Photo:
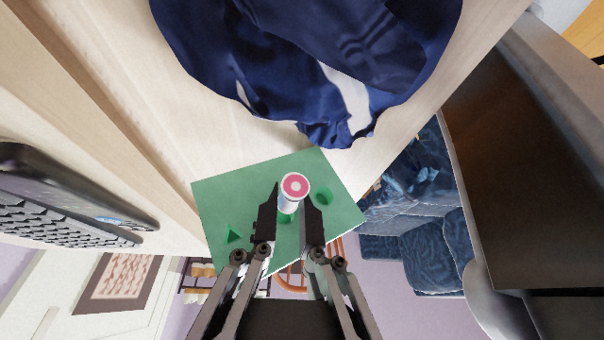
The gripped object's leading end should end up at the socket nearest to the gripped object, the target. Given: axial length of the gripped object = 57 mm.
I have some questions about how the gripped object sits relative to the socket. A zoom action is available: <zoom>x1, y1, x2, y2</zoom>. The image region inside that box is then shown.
<zoom>250, 150, 350, 250</zoom>
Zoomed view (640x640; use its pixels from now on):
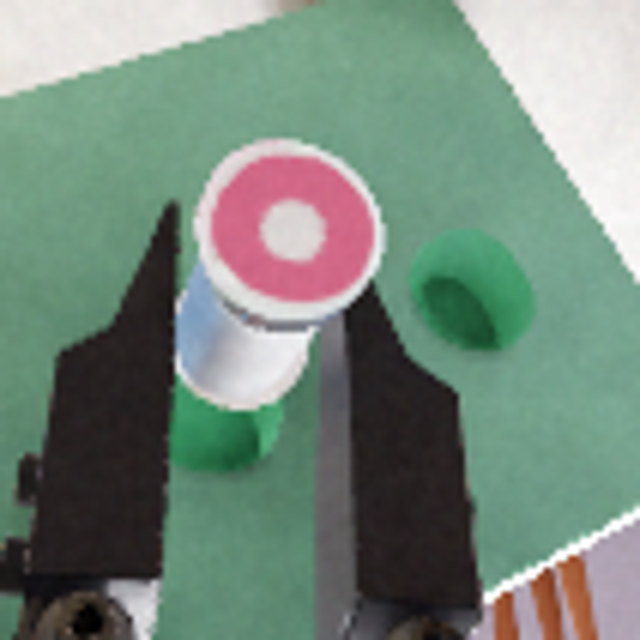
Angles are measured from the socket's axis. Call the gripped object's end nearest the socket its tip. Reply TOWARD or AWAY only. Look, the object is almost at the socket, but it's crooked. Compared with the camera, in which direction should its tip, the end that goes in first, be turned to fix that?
TOWARD
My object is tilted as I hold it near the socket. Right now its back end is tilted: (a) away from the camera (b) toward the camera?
b
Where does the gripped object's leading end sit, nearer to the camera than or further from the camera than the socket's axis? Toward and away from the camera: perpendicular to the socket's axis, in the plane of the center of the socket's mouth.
further
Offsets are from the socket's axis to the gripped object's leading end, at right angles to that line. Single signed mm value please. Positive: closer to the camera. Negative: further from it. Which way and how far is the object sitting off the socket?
-2
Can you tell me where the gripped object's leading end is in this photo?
(234, 342)
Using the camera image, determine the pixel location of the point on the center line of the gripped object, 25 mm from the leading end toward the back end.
(261, 296)
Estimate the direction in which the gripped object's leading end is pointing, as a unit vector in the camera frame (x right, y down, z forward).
[-0.21, 0.40, 0.89]
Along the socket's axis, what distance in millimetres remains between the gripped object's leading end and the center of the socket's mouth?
Hard to tell from this far: probably 5 to 27 mm. A closer look would help.
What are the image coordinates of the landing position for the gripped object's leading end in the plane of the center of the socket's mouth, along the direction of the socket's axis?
(215, 387)
